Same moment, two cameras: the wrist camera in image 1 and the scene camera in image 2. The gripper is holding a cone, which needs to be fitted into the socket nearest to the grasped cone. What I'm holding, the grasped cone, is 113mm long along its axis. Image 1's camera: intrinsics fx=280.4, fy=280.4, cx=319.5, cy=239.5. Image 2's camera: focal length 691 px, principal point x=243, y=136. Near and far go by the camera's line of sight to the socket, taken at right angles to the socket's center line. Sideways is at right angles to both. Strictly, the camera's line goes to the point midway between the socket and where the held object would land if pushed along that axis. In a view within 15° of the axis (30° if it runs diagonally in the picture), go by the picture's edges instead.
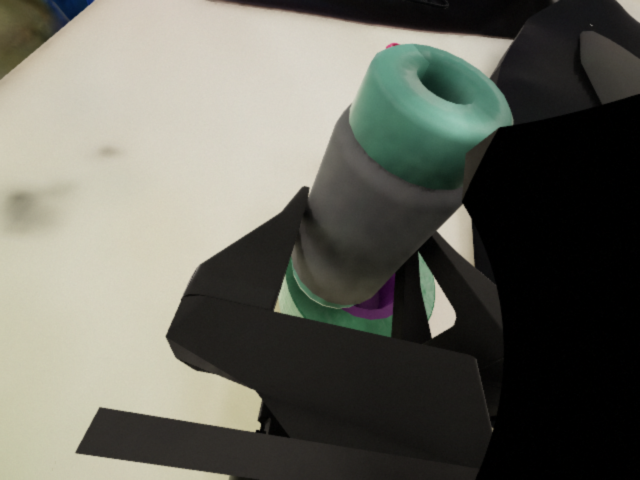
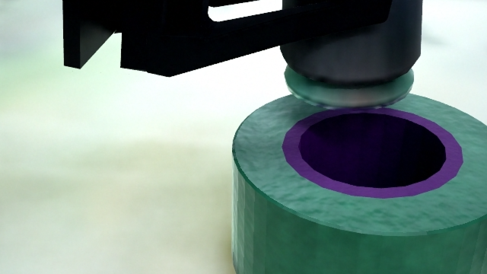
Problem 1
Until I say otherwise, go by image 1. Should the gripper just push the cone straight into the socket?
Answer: No. Shift the cone 16.0 mm right and 20.2 mm farther from the camera. Then guide it straight in.
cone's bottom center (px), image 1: x=332, y=267
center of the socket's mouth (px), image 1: x=363, y=269
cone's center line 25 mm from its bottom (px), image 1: x=345, y=247
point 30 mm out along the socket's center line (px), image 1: x=381, y=246
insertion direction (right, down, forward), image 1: [-0.21, 0.51, 0.83]
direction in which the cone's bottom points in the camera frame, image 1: [-0.21, 0.49, 0.84]
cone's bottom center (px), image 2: x=348, y=81
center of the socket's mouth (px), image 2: x=371, y=147
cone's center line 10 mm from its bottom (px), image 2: x=350, y=57
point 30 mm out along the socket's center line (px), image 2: x=381, y=72
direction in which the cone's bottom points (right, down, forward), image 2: [0.01, 0.86, 0.51]
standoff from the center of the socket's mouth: 14.5 mm
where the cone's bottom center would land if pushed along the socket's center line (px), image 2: x=345, y=114
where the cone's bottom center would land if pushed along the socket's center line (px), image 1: x=327, y=277
